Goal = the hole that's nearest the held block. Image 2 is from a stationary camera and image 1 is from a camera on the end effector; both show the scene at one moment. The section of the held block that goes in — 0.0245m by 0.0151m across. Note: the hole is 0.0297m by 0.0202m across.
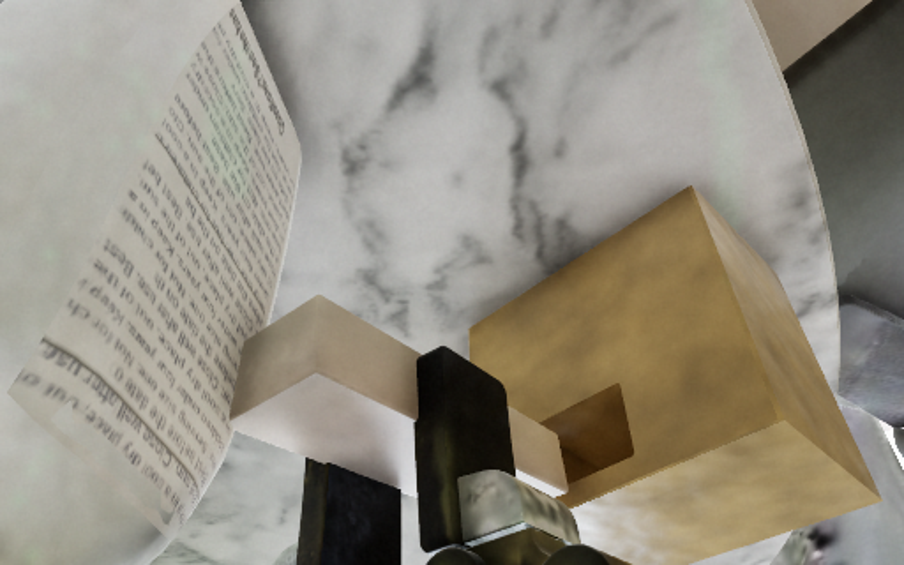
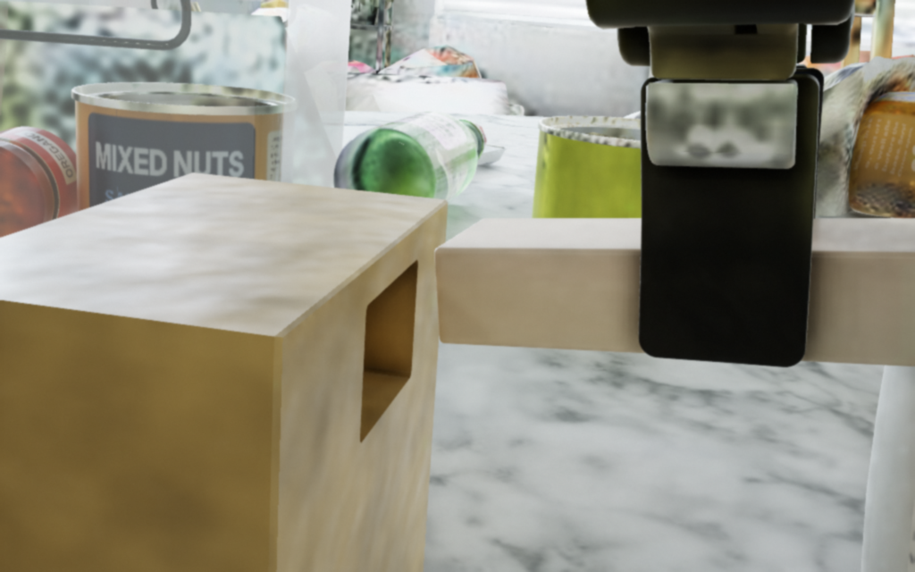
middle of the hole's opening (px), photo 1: [576, 440]
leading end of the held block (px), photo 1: [521, 479]
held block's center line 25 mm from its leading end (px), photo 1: [457, 448]
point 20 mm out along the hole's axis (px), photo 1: [523, 408]
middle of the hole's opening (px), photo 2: [391, 344]
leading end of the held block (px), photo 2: [460, 277]
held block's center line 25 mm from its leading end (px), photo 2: [618, 281]
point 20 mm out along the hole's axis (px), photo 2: [522, 362]
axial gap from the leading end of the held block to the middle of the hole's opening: 0.008 m
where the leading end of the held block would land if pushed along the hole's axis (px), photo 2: [414, 271]
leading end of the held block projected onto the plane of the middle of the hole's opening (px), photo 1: [541, 489]
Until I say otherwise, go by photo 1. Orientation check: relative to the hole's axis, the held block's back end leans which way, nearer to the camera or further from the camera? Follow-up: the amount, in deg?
9.7° nearer
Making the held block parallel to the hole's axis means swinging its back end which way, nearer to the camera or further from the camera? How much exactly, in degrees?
9.7° further
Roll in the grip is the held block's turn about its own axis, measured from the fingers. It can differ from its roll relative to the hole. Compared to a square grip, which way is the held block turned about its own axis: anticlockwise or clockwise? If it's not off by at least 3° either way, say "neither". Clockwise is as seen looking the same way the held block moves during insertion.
neither
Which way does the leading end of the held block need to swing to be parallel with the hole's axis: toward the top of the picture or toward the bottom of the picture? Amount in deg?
0.7° down
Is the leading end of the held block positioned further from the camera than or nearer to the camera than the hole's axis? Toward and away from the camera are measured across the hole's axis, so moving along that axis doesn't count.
further
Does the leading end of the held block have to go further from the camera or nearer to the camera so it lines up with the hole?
nearer
